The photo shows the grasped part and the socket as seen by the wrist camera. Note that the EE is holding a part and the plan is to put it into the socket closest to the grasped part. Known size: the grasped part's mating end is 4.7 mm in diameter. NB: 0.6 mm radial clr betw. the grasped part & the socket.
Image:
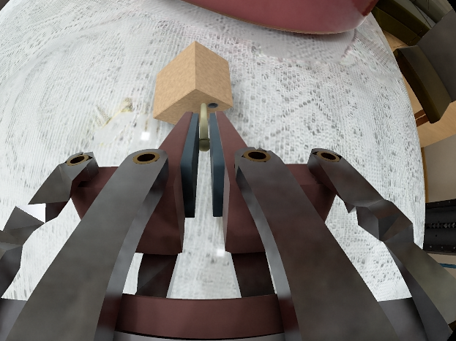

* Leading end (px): (203,104)
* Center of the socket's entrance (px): (212,105)
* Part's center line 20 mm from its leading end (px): (203,134)
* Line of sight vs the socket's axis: 60 degrees
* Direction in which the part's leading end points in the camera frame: [-0.02, -0.98, 0.22]
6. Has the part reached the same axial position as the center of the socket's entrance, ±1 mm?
Yes
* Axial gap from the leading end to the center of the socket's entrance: 0.2 mm
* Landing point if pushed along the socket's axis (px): (203,103)
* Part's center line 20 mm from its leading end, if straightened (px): (204,134)
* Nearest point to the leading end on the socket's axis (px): (212,105)
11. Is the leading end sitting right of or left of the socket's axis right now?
Left
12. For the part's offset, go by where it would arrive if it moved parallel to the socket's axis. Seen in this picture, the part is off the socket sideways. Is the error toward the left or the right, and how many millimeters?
Toward the left, 5.6 mm
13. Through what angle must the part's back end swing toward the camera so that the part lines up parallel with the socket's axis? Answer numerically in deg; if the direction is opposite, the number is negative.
-1
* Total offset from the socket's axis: 6.2 mm
